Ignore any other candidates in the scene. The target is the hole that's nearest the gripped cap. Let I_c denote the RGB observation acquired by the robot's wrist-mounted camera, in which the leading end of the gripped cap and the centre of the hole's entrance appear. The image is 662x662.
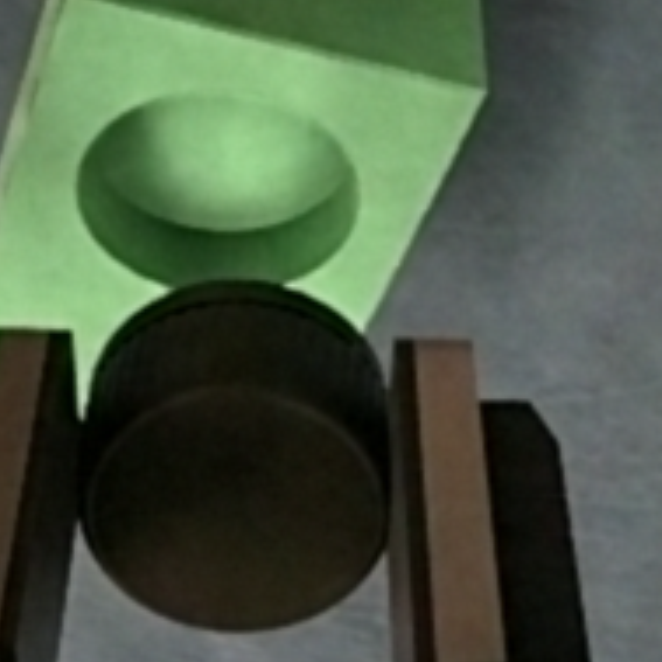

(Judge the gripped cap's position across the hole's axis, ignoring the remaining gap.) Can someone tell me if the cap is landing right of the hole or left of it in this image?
It's landing right of it.
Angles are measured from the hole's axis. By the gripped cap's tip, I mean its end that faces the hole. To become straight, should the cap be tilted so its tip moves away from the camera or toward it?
It should be tilted so its tip moves toward the camera.
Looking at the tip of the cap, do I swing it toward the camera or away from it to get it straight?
Toward
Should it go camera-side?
No.
